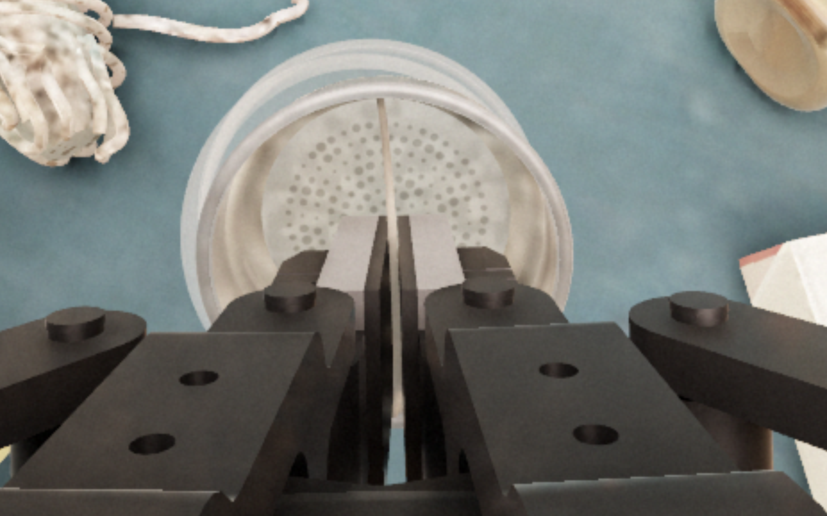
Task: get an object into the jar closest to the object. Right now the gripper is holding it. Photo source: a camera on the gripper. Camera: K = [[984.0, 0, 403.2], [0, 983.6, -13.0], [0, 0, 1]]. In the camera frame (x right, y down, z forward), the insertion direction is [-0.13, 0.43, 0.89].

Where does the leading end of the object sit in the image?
(386, 215)

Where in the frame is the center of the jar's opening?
(376, 197)

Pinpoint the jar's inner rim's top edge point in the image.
(378, 48)

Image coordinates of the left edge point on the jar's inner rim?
(214, 192)

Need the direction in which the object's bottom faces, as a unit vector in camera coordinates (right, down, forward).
[0.00, -0.22, 0.98]

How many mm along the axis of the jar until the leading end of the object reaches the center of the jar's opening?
Hard to tell when looking along the axis: probably 3 to 21 mm. A look from the side would settle it.

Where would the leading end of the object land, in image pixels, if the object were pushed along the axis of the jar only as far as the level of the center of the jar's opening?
(376, 235)

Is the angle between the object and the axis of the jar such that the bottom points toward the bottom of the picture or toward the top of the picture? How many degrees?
38.1° up

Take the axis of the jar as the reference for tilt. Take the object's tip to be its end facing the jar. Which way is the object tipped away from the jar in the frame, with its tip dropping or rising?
rising

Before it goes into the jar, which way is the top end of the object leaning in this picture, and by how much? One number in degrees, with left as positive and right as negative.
5.7°

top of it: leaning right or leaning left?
left

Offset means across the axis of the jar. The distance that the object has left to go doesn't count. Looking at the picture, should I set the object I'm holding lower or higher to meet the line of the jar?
higher
